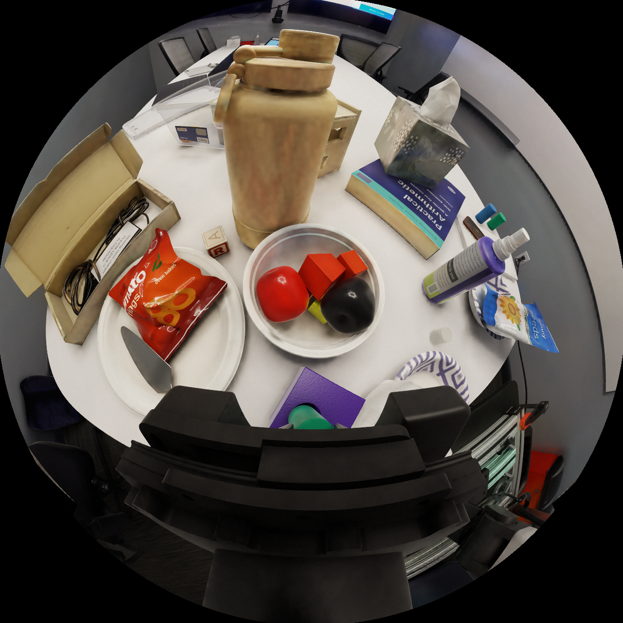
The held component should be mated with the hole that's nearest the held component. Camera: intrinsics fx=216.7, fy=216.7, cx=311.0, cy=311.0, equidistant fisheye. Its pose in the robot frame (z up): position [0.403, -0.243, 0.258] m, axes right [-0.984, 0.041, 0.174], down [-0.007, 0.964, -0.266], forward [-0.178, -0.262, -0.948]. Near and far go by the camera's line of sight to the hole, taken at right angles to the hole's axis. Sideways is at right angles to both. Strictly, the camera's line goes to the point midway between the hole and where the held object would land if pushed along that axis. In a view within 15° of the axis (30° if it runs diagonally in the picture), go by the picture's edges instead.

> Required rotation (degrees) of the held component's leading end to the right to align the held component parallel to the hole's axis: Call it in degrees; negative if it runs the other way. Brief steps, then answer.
Leading end at (303, 419)
30 mm back along its center line: (308, 427)
If it were straight, that would be at (308, 427)
The difference has a component of 0.1 px to the right
At about 1.2 px/mm, that's 0.1 / 1.2 = 0.1 mm
Its back end leans asin(0.1 / 30) = 0° that way
Final answer: 0
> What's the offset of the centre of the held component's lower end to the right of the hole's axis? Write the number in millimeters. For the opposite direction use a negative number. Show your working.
Leading end at (303, 419), hole at (306, 417)
Gap along the axis ≈ 1.2 mm
Pushed straight in, it lands at (303, 419)
Its miss has a component of 3.5 px to the left
Scale that way ≈ 1.03 px/mm
Offset = 3.5 / 1.03 = 3.4 mm
Final answer: -3.4
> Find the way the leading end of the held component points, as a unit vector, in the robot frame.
[0.01, -0.01, -1.00]
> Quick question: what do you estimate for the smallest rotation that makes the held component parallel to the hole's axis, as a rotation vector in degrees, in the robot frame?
[1, 1, 0]
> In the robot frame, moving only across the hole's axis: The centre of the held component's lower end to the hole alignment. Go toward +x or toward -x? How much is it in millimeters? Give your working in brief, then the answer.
Move to the right ≈ 3.4 mm, along [-0.86, -0.50, 0.00]
Move further from the camera ≈ 0.1 mm, along [-0.50, 0.86, 0.00]
x: 3.4 × -0.86 + 0.1 × -0.5 = -3.0 mm
Final answer: -x, 3.0 mm
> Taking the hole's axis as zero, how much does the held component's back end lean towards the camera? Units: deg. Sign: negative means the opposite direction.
-1
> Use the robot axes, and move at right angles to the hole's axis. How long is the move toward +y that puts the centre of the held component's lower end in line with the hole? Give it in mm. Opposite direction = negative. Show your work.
Move to the right ≈ 3.4 mm, along [-0.86, -0.50, 0.00]
Move further from the camera ≈ 0.1 mm, along [-0.50, 0.86, 0.00]
y: 3.4 × -0.5 + 0.1 × 0.86 = -1.6 mm
Final answer: -1.6
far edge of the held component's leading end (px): (311, 431)
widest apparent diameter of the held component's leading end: 30 px
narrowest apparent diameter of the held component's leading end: 28 px
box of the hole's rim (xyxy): [290, 402, 321, 431]
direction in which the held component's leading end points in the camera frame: [-0.18, 0.26, 0.95]
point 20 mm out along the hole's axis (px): (309, 422)
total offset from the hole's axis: 3.4 mm
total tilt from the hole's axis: 1°
